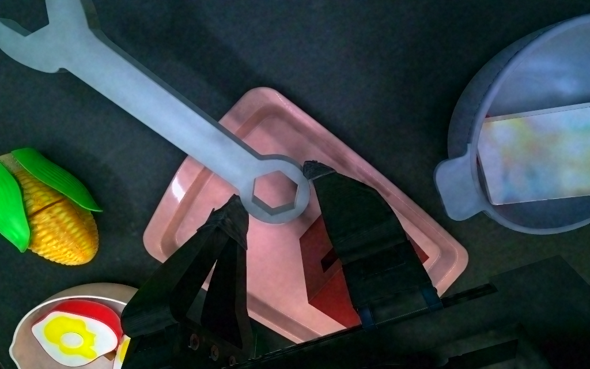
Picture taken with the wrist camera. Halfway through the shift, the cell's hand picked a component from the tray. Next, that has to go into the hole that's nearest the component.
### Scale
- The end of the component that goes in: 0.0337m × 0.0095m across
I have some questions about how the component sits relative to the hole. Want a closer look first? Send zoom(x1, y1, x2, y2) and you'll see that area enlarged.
zoom(100, 20, 440, 360)
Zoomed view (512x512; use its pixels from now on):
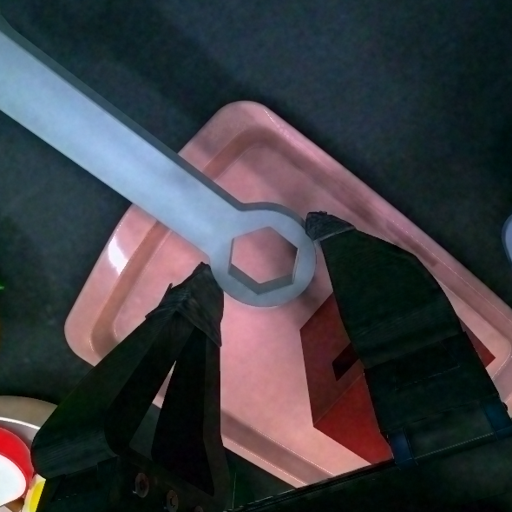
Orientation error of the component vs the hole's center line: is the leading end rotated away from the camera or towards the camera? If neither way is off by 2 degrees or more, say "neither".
neither
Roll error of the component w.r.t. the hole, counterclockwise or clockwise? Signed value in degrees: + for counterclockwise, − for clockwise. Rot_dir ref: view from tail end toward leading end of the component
-6
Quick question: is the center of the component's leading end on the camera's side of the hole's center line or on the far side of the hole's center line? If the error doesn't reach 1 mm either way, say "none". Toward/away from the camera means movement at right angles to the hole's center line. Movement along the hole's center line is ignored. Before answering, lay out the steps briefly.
Leading end at (303, 284), hole at (366, 337)
Gap along the axis ≈ 30.7 mm
Pushed straight in, it lands at (365, 329)
Its miss has a component of 5.4 px away from the camera
Scale that way ≈ 1.25 px/mm
Offset = 5.4 / 1.25 = 4.3 mm
Final answer: far side
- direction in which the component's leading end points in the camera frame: [0.77, 0.58, 0.25]
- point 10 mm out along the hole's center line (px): (346, 323)
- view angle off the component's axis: 72 degrees
